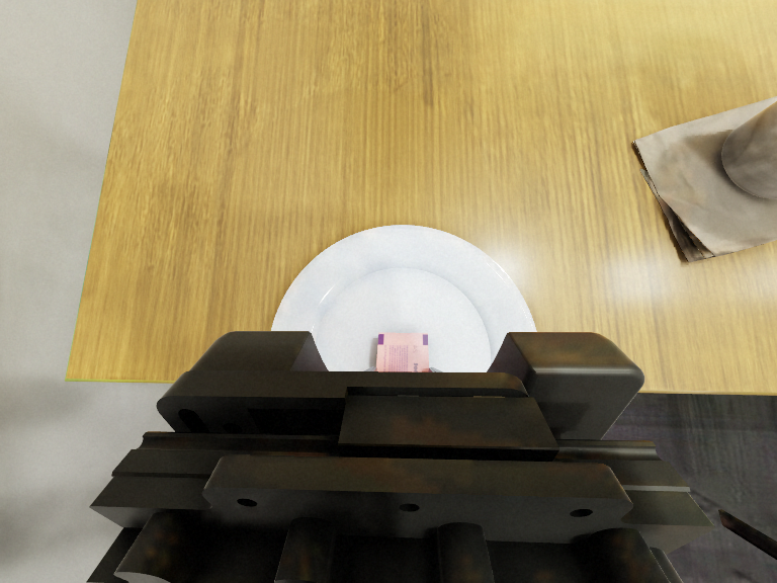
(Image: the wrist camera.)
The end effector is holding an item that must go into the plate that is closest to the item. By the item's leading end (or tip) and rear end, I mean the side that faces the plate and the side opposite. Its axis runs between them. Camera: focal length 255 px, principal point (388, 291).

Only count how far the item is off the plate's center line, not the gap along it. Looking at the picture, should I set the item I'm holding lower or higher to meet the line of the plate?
higher

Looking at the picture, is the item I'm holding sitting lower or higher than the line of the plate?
lower
